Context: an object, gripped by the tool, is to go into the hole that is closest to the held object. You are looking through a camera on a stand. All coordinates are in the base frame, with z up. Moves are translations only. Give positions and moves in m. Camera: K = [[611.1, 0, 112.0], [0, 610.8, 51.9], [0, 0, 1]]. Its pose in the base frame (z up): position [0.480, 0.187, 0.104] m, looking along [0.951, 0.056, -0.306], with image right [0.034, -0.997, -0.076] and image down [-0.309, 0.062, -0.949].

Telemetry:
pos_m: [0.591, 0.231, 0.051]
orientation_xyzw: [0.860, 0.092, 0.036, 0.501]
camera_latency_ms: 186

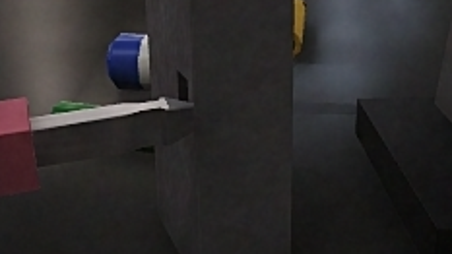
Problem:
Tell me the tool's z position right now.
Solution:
0.051 m

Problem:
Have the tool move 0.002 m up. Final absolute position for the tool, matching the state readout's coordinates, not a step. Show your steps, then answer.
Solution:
Now at [0.591, 0.231, 0.051]
Move by [0.000, 0.000, 0.002]
x: 0.591 + 0.000 = 0.591
y: 0.231 + 0.000 = 0.231
z: 0.051 + 0.002 = 0.053
Final answer: [0.591, 0.231, 0.053]
